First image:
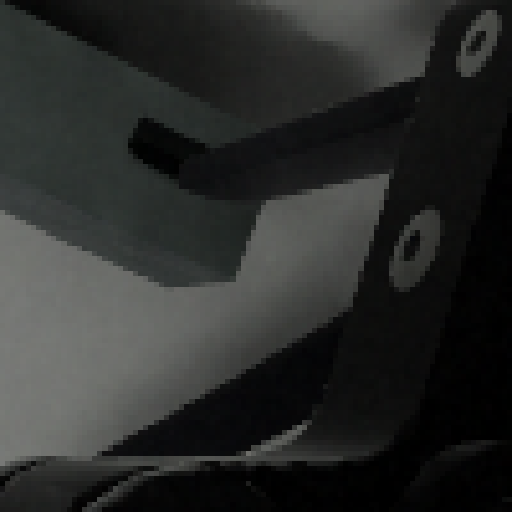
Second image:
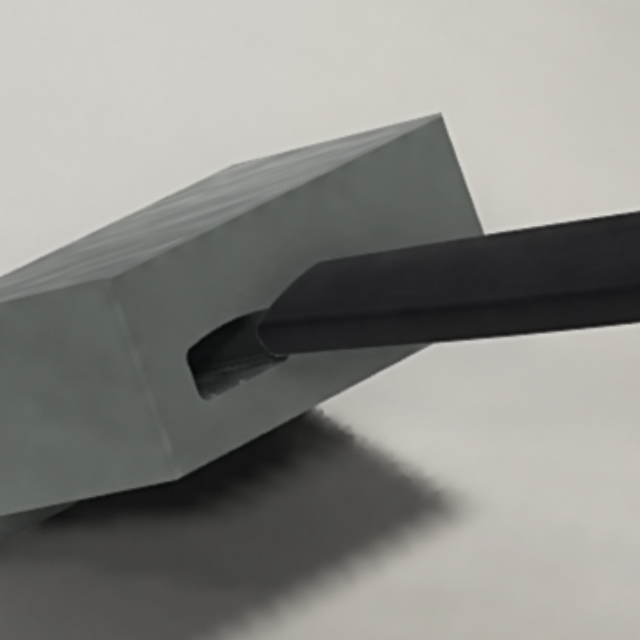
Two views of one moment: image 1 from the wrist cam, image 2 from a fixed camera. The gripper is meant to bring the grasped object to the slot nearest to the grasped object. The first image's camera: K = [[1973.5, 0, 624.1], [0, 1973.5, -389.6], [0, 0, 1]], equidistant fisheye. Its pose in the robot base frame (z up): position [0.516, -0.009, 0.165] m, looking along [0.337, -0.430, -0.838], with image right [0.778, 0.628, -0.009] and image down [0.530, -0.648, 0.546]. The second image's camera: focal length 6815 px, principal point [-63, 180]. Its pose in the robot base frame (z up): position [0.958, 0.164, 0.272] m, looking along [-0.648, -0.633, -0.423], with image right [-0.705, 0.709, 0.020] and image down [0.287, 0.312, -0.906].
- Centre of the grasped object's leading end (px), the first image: [215, 184]
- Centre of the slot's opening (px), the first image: [179, 157]
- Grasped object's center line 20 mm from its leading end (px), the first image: [295, 162]
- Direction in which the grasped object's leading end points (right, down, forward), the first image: [-0.57, 0.35, 0.75]
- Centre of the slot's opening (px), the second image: [237, 351]
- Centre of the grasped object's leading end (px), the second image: [285, 308]
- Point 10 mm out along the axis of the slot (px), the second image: [324, 331]
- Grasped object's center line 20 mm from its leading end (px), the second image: [459, 285]
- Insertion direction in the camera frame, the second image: [-0.67, 0.18, 0.72]
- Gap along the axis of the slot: 9.2 mm
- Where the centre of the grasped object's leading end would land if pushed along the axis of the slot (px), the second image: [205, 326]
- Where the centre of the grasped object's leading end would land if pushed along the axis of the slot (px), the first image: [189, 190]
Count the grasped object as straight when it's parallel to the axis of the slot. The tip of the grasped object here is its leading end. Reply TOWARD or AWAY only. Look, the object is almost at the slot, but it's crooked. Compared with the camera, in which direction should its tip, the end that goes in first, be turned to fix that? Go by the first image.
AWAY
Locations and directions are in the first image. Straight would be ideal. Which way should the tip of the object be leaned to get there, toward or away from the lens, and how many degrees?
Away from the lens, 5°
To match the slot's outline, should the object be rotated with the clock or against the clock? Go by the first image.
with
